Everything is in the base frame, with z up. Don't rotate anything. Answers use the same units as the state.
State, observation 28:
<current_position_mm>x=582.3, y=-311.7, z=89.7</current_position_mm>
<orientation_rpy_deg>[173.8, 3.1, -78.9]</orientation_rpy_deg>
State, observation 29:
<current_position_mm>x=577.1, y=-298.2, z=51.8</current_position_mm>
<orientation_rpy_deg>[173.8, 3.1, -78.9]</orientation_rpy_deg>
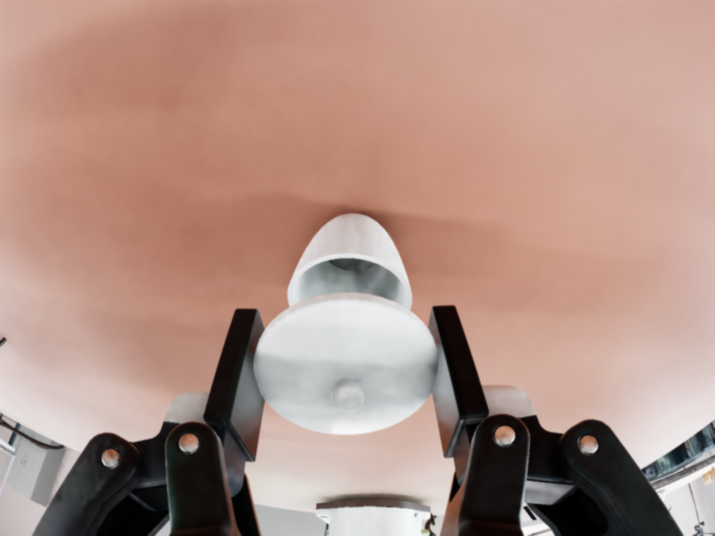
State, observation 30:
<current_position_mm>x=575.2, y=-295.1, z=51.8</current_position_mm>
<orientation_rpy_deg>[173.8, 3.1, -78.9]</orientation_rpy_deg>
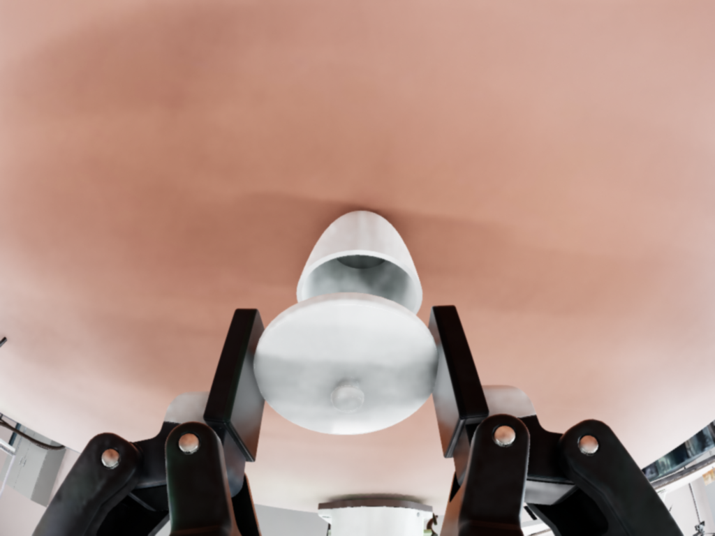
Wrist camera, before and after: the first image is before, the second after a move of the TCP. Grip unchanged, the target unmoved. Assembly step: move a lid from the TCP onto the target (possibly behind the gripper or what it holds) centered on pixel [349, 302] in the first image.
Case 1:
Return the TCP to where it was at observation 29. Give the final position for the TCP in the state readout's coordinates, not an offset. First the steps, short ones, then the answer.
Now at x=575.2, y=-295.1, z=51.8
Move by x=1.9, y=-3.1, z=0.0
x: 575.2 + 1.9 = 577.1
y: -295.1 - 3.1 = -298.2
z: 51.8 + 0.0 = 51.8
Final answer: x=577.1, y=-298.2, z=51.8
